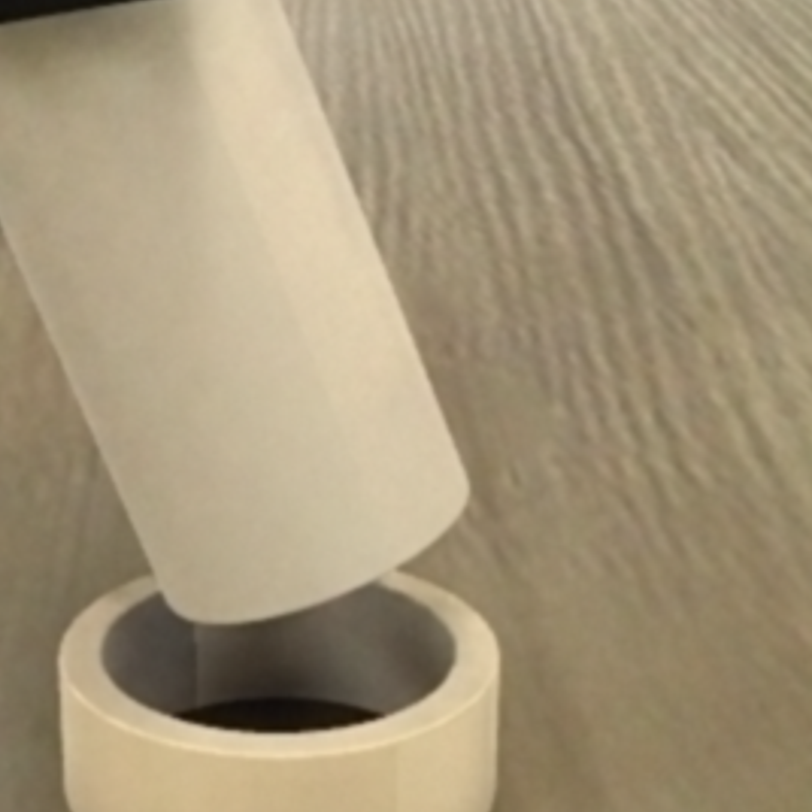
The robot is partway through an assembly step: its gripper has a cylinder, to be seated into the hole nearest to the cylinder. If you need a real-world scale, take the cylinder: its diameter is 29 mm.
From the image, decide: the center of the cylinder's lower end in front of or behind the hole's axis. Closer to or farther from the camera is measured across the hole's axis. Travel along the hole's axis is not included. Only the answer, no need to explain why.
In front
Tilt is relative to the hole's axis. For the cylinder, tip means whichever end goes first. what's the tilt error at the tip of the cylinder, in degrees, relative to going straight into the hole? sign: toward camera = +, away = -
+3°
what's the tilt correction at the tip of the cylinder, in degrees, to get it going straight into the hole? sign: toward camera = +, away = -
-3°
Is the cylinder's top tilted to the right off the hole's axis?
No
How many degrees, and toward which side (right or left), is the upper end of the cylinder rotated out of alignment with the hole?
21° to the left
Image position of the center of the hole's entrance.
[277, 645]
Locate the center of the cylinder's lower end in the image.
[316, 542]
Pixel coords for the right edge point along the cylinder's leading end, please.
[470, 487]
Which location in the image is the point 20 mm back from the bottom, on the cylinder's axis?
[234, 344]
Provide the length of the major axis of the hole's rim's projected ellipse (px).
354
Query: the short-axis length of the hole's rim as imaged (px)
160
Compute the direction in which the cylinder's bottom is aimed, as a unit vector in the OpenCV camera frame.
[0.39, 0.87, 0.29]
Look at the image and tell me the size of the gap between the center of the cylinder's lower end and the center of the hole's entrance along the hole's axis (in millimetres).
12
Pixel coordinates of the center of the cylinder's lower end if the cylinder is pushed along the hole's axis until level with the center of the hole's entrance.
[317, 656]
